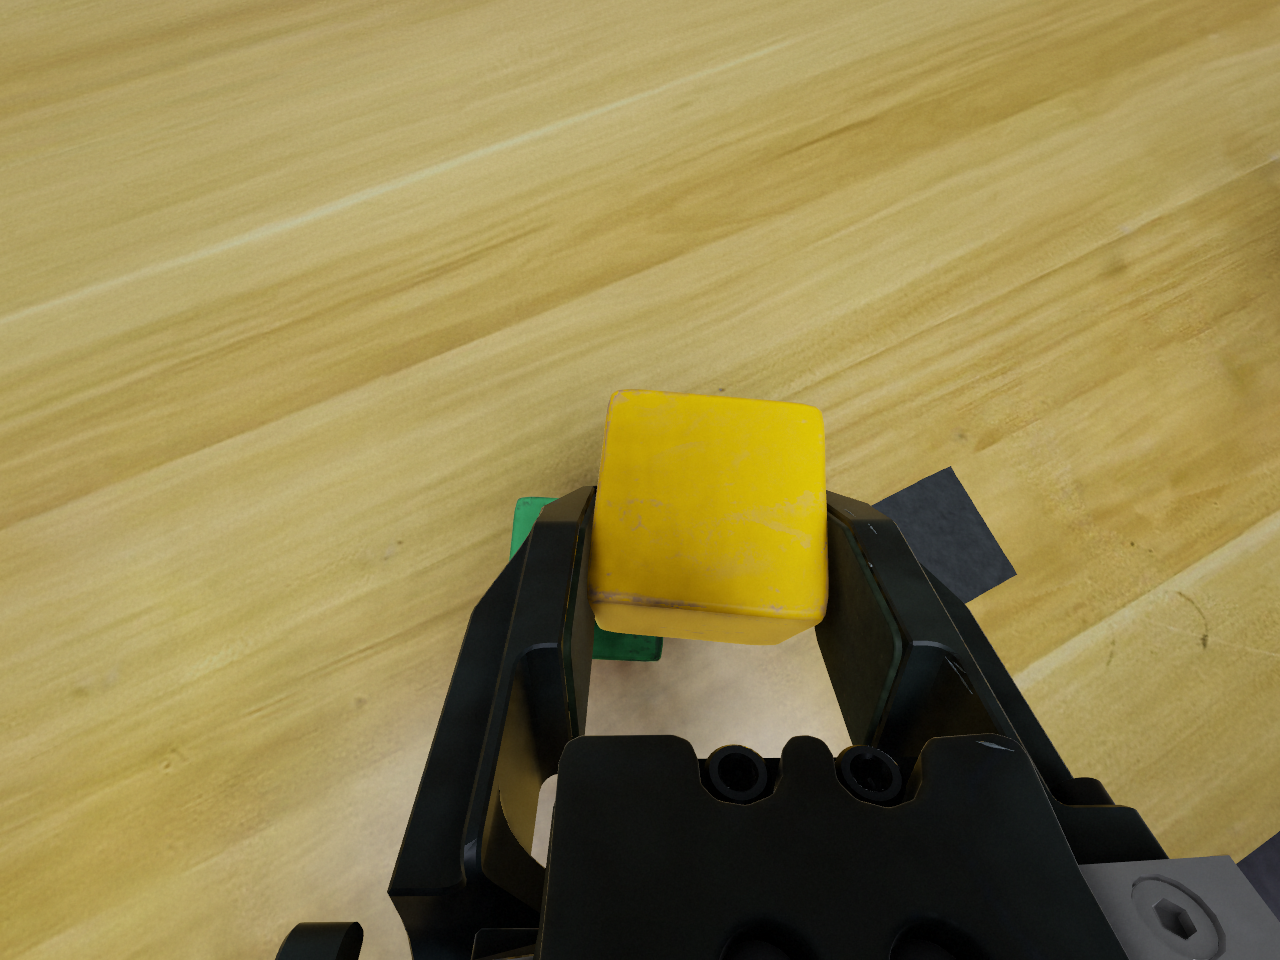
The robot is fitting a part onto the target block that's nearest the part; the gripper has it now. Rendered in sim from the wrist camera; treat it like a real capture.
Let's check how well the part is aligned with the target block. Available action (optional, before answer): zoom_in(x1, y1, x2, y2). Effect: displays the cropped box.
zoom_in(330, 240, 970, 880)
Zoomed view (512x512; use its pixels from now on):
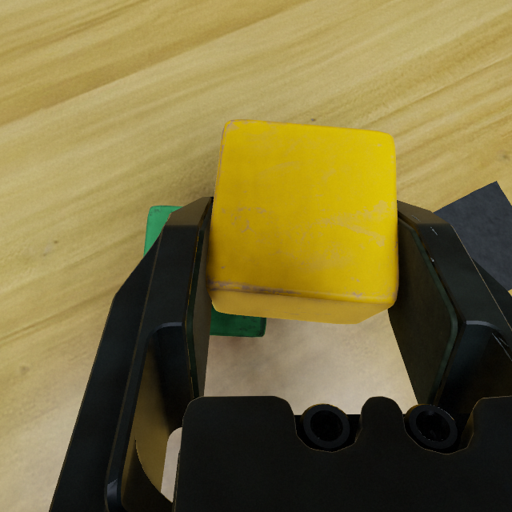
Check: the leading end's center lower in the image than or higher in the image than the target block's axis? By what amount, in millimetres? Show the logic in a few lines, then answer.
Leading end at (289, 249), target block at (205, 268)
Gap along the axis ≈ 14.1 mm
Pushed straight on, it lands at (283, 256)
Its miss has a component of 12.8 px up in the image
Scale that way ≈ 3.15 px/mm
Offset = 12.8 / 3.15 = 4.1 mm
So: higher, 4.1 mm
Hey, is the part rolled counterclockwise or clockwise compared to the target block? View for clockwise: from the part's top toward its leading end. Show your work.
Across its leading end, its midline runs from (221, 243) to (358, 255)
Matched to the target block, that would run from (220, 246) to (358, 253)
So it's rolled about 2° clockwise
So: clockwise
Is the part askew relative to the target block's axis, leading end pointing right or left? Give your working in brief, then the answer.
Leading end at (289, 249)
30 mm back along its center line: (300, 217)
If it were straight, that would be at (307, 229)
The difference has a component of 6.5 px left
At about 4.23 px/mm, that's 6.5 / 4.23 = 1.5 mm
Its top leans asin(1.5 / 30) = 3° that way, so its leading end points right
So: right
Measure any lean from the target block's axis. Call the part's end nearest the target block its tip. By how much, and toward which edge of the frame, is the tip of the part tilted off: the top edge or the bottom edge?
6° toward the bottom edge
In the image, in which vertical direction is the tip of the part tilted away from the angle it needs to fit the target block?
Down
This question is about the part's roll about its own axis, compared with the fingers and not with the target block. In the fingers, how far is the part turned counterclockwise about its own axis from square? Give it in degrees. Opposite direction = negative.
-6
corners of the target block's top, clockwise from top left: (147, 202), (271, 210), (266, 338), (133, 331)
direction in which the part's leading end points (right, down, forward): [-0.01, 0.36, 0.93]
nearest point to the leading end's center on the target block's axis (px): (204, 263)
